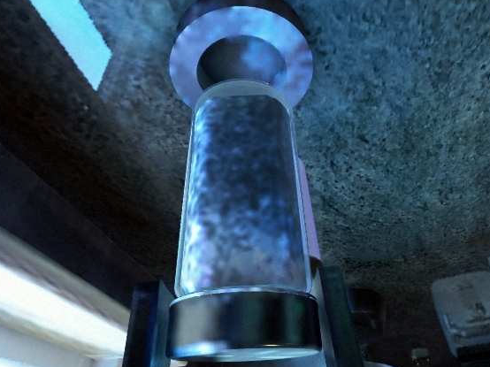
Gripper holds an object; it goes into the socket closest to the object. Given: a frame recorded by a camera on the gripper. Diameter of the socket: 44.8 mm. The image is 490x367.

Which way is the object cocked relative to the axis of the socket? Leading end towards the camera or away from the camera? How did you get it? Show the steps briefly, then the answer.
Leading end at (242, 110)
50 mm back along its center line: (243, 219)
If it were straight, that would be at (245, 210)
The difference has a component of 10.0 px away from the camera
At about 1.53 px/mm, that's 10.0 / 1.53 = 6.5 mm
Its back end leans asin(6.5 / 50) = 7° that way, so its leading end points towards the camera
=> towards

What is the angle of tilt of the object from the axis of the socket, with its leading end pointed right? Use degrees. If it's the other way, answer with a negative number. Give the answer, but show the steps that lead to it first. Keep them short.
Leading end at (242, 110)
50 mm back along its center line: (243, 219)
If it were straight, that would be at (245, 210)
The difference has a component of 1.9 px left
At about 2.9 px/mm, that's 1.9 / 2.9 = 0.7 mm
Its back end leans asin(0.7 / 50) = 1° that way, so its leading end points right
=> 1

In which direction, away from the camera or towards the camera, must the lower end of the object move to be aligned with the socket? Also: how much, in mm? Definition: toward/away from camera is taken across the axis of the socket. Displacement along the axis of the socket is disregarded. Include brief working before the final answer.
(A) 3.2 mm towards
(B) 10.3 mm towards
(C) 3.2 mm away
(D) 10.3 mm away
Leading end at (242, 110), socket at (242, 75)
Gap along the axis ≈ 29.7 mm
Pushed straight in, it lands at (241, 70)
Its miss has a component of 5.4 px towards the camera
Scale that way ≈ 1.67 px/mm
Offset = 5.4 / 1.67 = 3.2 mm
=> C
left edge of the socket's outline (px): (196, 76)
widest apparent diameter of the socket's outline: 90 px
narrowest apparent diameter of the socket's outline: 74 px
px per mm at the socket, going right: 2.0
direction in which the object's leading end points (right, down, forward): [-0.04, -0.82, 0.57]
